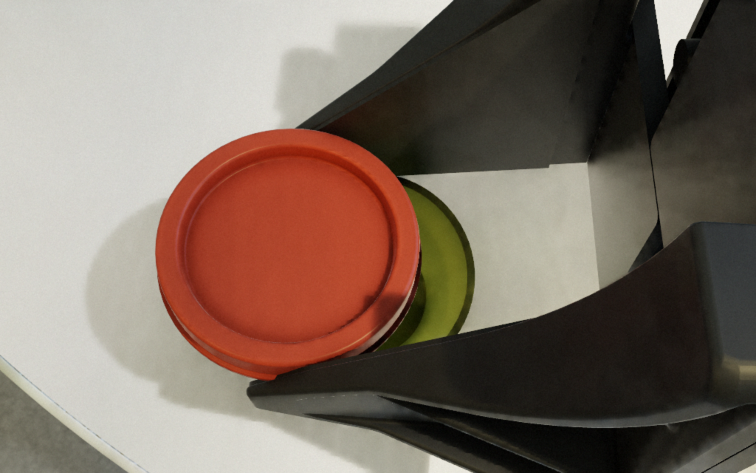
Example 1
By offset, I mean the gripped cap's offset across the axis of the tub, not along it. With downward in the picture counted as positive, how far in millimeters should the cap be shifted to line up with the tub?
+0.7 mm
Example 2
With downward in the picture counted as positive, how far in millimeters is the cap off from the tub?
-0.7 mm
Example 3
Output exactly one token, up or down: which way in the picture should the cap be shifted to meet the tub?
down
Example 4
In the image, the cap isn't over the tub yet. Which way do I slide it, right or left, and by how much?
Right, 18.2 mm
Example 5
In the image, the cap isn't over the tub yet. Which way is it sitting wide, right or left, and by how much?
Left, 18.2 mm
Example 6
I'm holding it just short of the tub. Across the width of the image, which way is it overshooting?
To the left.
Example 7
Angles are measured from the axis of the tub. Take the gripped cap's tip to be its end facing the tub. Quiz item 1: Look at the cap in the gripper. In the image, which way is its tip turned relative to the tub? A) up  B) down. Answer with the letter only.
B
